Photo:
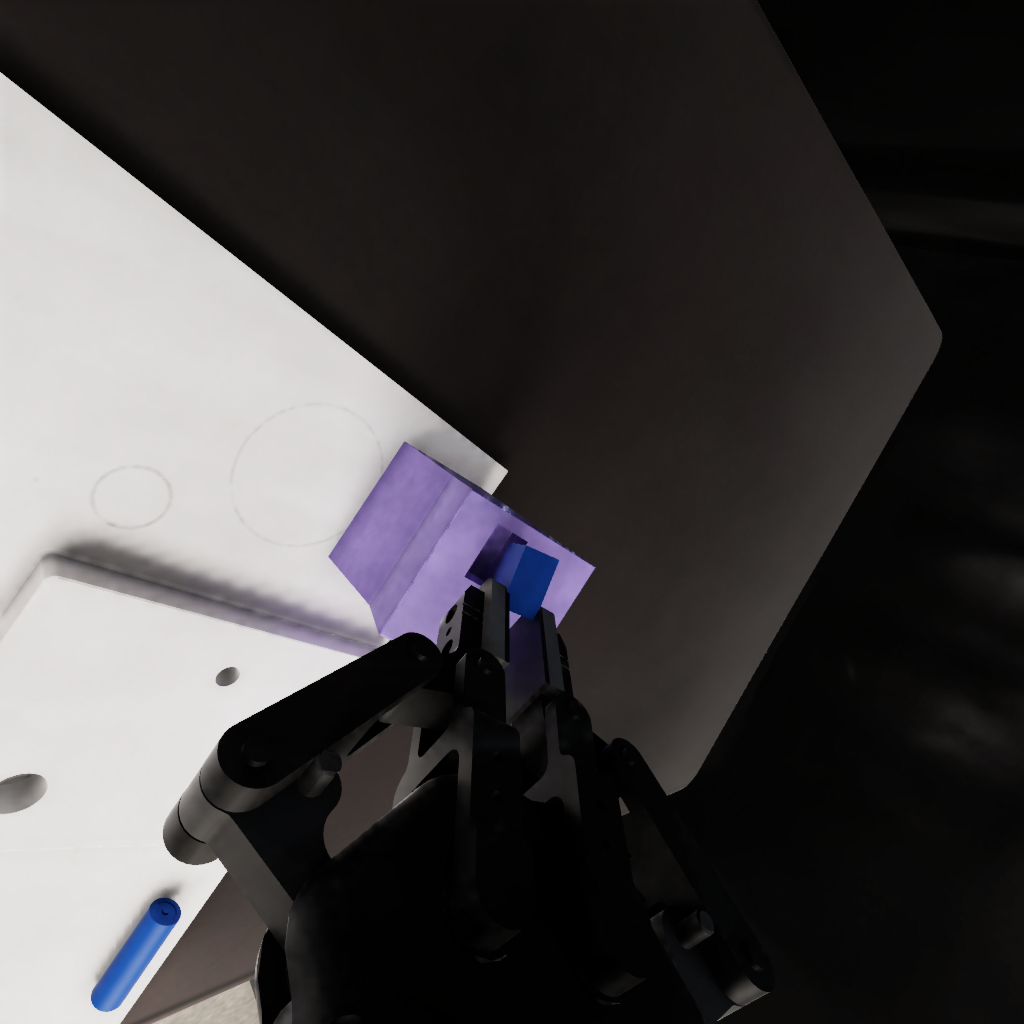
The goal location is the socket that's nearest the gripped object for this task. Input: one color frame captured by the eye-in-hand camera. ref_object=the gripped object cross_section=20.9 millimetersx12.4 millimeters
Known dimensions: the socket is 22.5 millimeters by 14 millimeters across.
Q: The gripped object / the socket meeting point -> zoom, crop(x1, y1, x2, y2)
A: crop(420, 480, 590, 650)
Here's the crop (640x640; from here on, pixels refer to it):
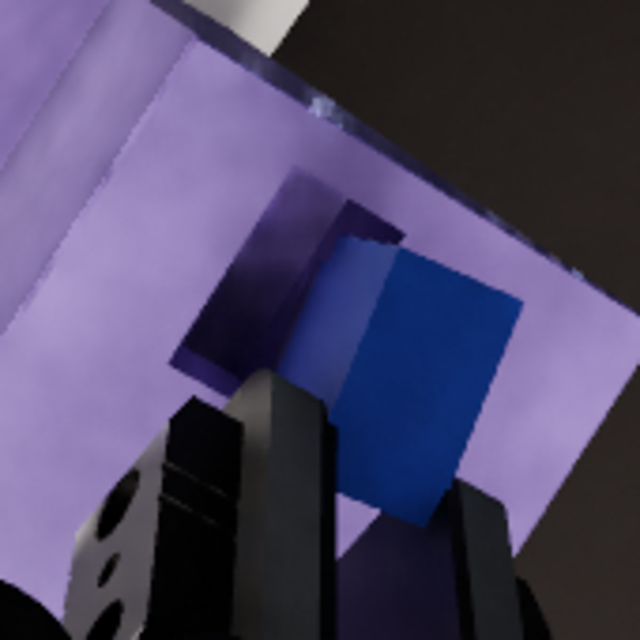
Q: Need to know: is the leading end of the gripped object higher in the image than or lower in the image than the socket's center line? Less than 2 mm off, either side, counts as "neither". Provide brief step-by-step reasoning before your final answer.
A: Leading end at (320,354), socket at (288,298)
Gap along the axis ≈ 4.9 mm
Pushed straight in, it lands at (303,338)
Its miss has a component of 41.8 px toward the bottom of the picture
Scale that way ≈ 9.86 px/mm
Offset = 41.8 / 9.86 = 4.2 mm
Final answer: lower
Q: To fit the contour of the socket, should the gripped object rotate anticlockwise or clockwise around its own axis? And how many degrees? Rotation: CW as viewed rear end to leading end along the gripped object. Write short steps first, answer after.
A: Across its leading end, its midline runs from (287,435) to (353,273)
Matched to the socket, that would run from (278,431) to (362,278)
So it's rolled about 7° anticlockwise
Final answer: clockwise, 7 deg
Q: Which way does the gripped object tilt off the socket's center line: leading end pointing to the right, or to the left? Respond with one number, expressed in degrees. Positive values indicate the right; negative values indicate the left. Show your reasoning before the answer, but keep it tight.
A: Leading end at (320,354)
20 mm back along its center line: (392,380)
If it were straight, that would be at (396,428)
The difference has a component of 2.5 px to the left
At about 10.9 px/mm, that's 2.5 / 10.9 = 0.2 mm
Its rear end leans asin(0.2 / 20) = 1° that way, so its leading end points to the right
Final answer: 1
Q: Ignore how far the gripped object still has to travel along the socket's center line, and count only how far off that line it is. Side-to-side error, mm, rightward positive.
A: 1.6 mm
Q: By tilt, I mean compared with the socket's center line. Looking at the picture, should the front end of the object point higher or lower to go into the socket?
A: higher
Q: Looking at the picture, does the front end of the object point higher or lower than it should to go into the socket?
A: lower
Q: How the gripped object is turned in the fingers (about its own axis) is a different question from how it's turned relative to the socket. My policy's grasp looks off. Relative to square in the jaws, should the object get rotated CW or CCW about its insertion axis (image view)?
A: CW
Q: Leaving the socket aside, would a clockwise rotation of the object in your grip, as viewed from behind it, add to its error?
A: No
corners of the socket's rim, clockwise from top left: (294,164), (406,233), (282,428), (166,364)
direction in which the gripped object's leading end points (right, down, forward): [-0.32, -0.01, 0.95]
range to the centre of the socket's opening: 21.7 cm
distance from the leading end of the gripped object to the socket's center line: 4.5 mm
